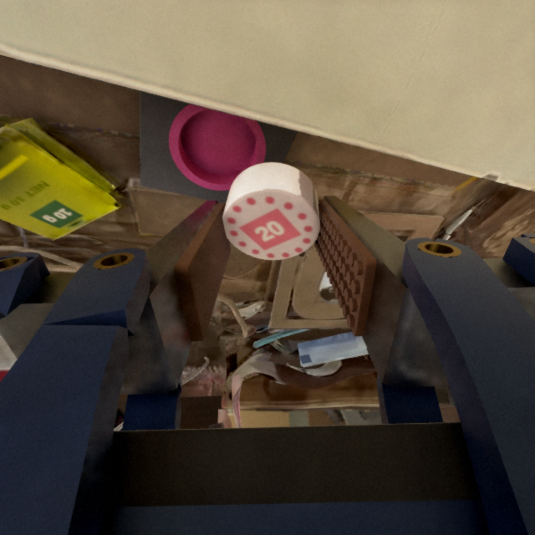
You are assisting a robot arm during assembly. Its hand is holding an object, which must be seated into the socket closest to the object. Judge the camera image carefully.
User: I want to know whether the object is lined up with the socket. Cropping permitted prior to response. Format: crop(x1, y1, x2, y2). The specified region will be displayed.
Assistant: crop(150, 90, 400, 340)
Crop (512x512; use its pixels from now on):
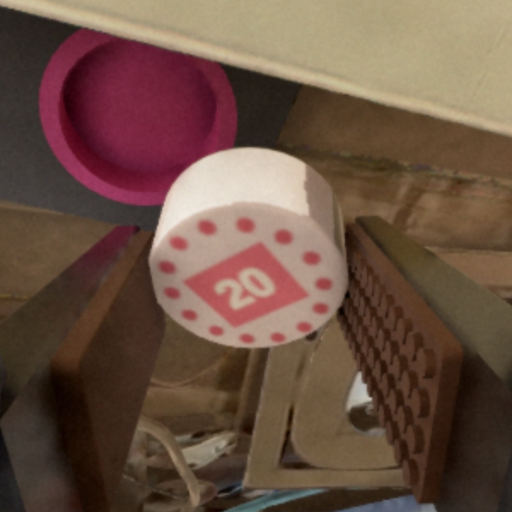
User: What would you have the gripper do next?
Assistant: Tilt the object's rear end 10° right, pivoting on its leading end. Move the object 21.0 mm left and 2.1 mm to the near side. Then slide it straight in.
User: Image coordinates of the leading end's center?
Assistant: (251, 231)
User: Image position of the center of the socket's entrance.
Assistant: (141, 124)
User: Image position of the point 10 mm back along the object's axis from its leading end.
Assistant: (248, 266)
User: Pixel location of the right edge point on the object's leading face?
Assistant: (341, 234)
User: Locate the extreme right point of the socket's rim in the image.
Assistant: (220, 119)
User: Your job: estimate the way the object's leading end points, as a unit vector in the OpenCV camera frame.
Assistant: [0.07, -0.79, 0.61]
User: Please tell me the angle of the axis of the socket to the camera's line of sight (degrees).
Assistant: 29
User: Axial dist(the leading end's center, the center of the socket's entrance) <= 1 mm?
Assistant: No
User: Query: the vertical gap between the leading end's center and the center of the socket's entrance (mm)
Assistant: 37.4
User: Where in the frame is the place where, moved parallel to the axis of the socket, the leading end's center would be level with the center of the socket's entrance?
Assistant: (232, 127)
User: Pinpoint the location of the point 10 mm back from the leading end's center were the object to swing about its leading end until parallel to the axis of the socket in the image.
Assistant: (258, 267)
